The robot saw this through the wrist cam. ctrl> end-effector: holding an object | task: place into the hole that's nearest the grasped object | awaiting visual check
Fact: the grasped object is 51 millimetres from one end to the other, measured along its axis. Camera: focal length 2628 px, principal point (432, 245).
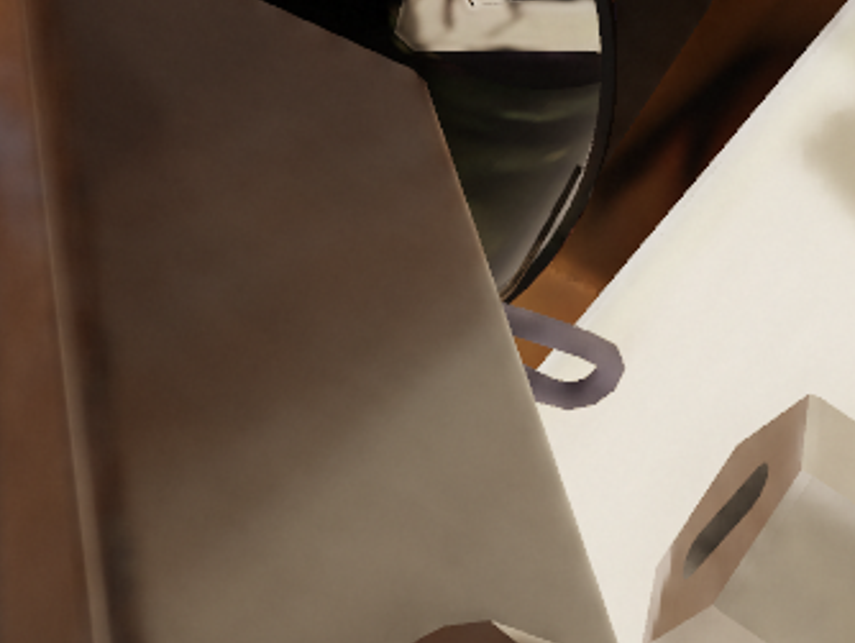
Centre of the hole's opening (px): (725, 520)
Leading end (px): (615, 386)
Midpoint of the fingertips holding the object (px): (134, 190)
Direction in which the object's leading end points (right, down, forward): [0.85, 0.35, 0.40]
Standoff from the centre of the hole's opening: 0.85 cm
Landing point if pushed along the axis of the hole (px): (748, 477)
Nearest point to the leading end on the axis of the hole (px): (590, 429)

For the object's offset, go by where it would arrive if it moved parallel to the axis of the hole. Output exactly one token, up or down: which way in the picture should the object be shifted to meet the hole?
down

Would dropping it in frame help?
Yes

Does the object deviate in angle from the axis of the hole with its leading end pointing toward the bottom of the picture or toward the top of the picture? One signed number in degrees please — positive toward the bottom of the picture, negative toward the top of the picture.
-11

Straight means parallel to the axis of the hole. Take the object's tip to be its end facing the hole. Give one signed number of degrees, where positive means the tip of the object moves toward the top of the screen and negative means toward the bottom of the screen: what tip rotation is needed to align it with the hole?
-11

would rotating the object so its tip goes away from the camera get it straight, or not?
no

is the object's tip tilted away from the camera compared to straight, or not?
yes

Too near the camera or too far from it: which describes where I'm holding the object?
Too far from it.

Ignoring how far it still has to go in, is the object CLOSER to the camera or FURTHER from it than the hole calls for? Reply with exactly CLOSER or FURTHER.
FURTHER
